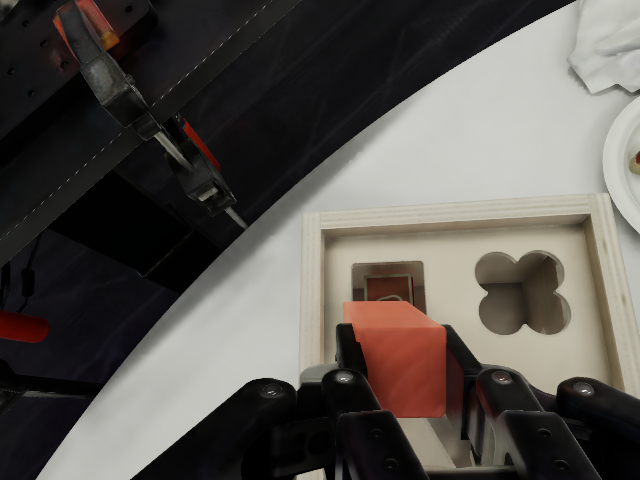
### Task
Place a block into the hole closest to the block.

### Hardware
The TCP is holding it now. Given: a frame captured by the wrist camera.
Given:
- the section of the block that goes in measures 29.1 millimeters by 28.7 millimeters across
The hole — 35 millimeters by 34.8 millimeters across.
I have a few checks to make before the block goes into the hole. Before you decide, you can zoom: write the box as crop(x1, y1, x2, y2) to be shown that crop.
crop(270, 190, 560, 480)
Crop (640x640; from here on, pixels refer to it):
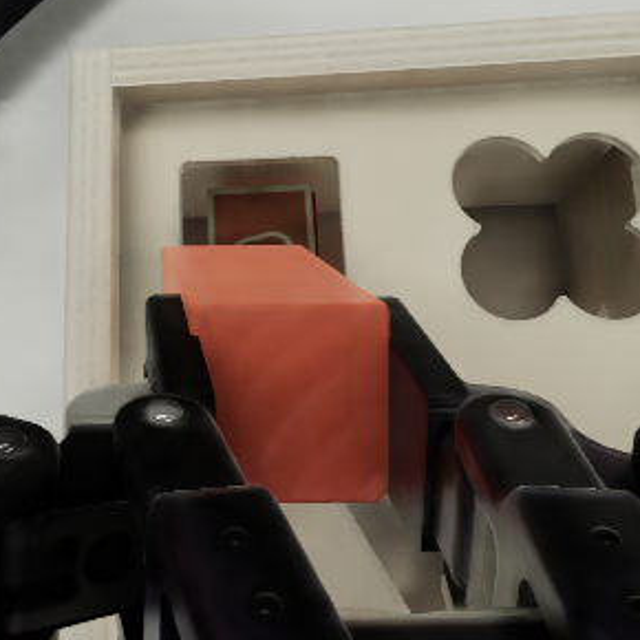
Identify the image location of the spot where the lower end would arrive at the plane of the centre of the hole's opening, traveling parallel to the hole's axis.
[235, 322]
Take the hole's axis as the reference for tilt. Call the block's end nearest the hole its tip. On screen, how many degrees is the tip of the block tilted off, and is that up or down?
19°, up
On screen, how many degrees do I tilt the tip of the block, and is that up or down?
19°, down
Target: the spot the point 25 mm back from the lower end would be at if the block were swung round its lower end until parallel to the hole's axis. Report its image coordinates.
[224, 297]
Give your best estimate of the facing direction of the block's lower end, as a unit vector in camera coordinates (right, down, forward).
[-0.02, -0.01, 1.00]
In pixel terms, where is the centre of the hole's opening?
[260, 237]
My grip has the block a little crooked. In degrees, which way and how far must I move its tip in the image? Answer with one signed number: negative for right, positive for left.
-10°
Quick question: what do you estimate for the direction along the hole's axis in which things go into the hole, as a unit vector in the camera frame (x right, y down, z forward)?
[0.17, 0.32, 0.93]
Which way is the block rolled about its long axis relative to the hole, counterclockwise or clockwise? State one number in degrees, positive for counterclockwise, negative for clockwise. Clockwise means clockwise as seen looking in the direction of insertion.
0
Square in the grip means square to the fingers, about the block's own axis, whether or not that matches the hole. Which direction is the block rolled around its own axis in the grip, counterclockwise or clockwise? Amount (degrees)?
1° counterclockwise
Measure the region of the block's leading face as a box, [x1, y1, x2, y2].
[160, 242, 305, 389]
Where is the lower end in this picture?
[233, 316]
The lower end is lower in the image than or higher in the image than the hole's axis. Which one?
lower
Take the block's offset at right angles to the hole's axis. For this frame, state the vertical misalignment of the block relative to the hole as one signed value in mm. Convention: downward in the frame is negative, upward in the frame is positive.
-17.8 mm
